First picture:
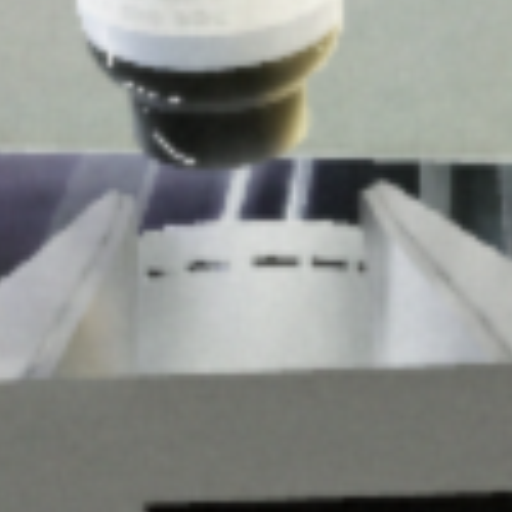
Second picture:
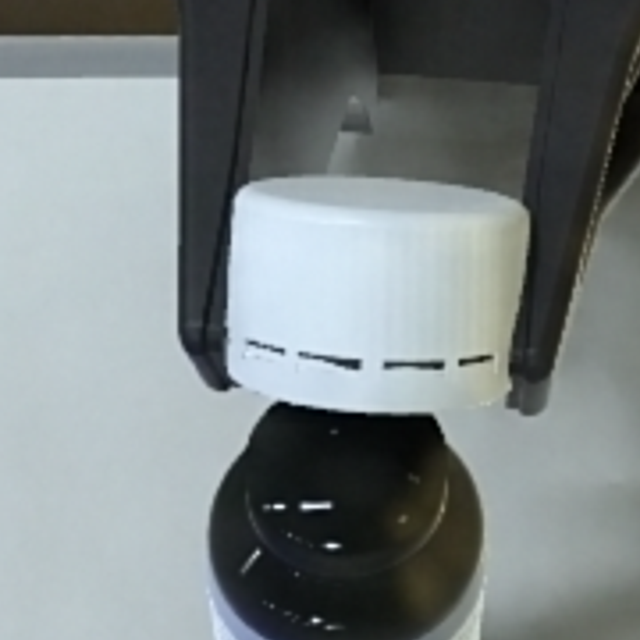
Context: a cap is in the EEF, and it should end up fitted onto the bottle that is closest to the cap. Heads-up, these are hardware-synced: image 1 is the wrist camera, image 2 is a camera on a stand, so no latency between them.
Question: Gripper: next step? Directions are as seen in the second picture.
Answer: Tilt the cap's rear end 3.7° left and 36.9° toward the camera, pivoting on its leading end. Shift the cap 2.0 mm left. Then guide it straight on.
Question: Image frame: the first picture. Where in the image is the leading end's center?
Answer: [251, 236]
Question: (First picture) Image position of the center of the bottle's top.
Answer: [220, 125]
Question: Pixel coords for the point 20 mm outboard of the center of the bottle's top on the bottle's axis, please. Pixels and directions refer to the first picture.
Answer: [236, 335]
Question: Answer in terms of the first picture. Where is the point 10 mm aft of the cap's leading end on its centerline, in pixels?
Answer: [257, 361]
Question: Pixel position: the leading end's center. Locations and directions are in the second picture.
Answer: [372, 375]
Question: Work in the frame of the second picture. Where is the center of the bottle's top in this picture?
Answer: [346, 456]
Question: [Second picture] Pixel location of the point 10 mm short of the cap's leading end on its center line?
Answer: [380, 241]
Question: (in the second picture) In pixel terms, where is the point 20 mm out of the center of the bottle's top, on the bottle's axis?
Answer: [344, 286]
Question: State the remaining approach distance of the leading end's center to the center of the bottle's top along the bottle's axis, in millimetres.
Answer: 10.8 mm
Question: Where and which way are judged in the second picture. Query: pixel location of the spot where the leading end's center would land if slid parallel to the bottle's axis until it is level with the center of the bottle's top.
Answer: [371, 460]
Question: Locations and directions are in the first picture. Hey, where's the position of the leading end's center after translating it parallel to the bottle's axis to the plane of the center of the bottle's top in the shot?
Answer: [242, 122]
